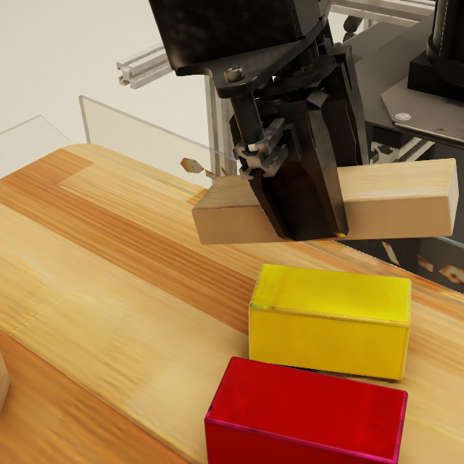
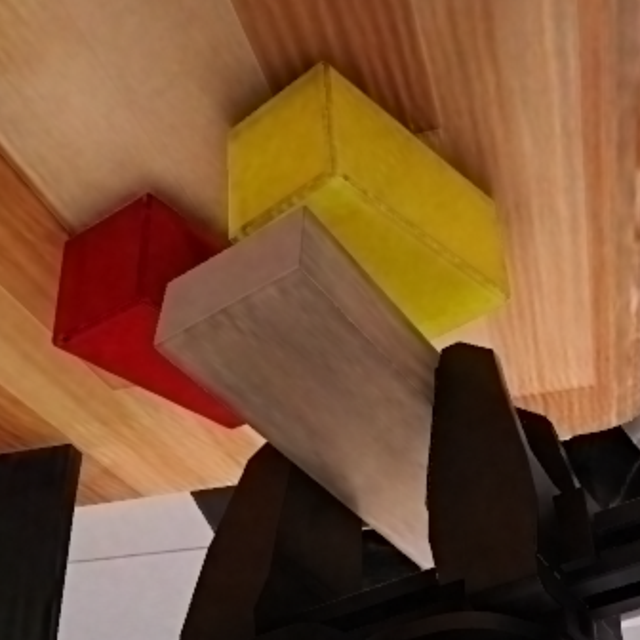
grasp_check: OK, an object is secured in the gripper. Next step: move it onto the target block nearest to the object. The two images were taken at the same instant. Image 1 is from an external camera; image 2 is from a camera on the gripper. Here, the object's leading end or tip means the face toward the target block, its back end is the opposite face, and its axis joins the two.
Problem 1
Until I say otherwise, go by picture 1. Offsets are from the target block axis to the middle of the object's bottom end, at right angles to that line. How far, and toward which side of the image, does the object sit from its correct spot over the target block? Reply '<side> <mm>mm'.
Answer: left 3mm
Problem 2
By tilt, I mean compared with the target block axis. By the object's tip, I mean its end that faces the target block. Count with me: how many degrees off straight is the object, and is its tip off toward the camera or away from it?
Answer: 7.3 degrees, toward the camera.
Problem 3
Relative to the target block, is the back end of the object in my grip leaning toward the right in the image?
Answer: No
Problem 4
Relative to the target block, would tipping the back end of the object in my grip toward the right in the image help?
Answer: Yes
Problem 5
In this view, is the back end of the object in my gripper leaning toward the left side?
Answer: Yes
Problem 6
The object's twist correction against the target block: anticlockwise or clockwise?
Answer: The twist correction is anticlockwise.
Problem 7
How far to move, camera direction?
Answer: 3 mm toward the camera.
